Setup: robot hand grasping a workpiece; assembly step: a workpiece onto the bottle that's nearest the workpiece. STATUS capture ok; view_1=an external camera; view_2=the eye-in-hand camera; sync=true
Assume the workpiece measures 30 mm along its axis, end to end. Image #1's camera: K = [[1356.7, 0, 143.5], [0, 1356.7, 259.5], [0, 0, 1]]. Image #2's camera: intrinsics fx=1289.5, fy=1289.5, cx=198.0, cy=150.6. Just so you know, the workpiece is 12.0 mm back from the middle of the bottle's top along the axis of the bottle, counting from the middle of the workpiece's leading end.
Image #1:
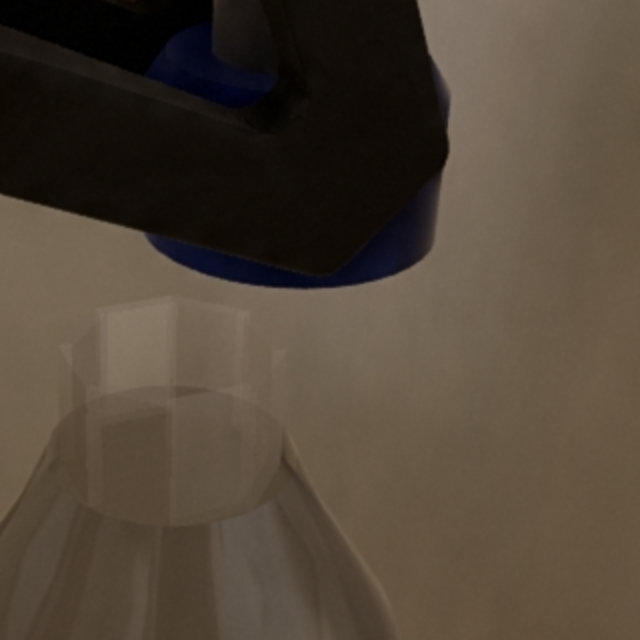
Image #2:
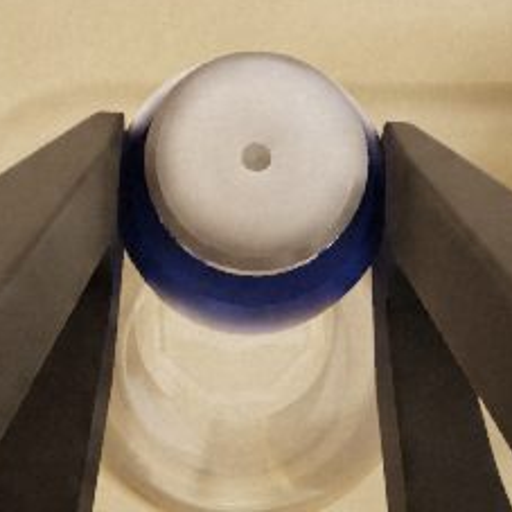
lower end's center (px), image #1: x=286, y=222
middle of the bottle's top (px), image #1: x=172, y=347
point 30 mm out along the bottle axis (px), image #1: x=177, y=32
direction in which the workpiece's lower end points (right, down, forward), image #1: [-0.01, 0.90, 0.44]
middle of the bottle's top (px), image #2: x=234, y=313
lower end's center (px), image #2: x=248, y=208
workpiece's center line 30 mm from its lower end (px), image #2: x=256, y=157
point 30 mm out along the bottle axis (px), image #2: x=234, y=293
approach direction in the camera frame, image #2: [0.03, 0.18, 0.98]
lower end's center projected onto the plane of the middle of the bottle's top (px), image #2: x=247, y=222
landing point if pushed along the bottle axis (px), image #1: x=280, y=339
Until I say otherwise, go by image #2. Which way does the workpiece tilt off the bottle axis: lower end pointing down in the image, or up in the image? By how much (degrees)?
0 degrees
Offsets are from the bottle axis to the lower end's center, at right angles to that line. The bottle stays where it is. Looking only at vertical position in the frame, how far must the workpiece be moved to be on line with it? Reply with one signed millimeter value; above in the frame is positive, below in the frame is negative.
-10.2 mm
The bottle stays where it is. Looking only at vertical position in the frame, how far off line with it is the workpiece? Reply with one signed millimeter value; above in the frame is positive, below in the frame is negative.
+10.2 mm
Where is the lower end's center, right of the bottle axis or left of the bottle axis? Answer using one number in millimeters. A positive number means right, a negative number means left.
1.6
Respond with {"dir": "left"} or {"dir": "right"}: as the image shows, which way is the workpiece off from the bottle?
{"dir": "right"}
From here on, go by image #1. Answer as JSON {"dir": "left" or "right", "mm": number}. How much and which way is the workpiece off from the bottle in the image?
{"dir": "right", "mm": 10.0}
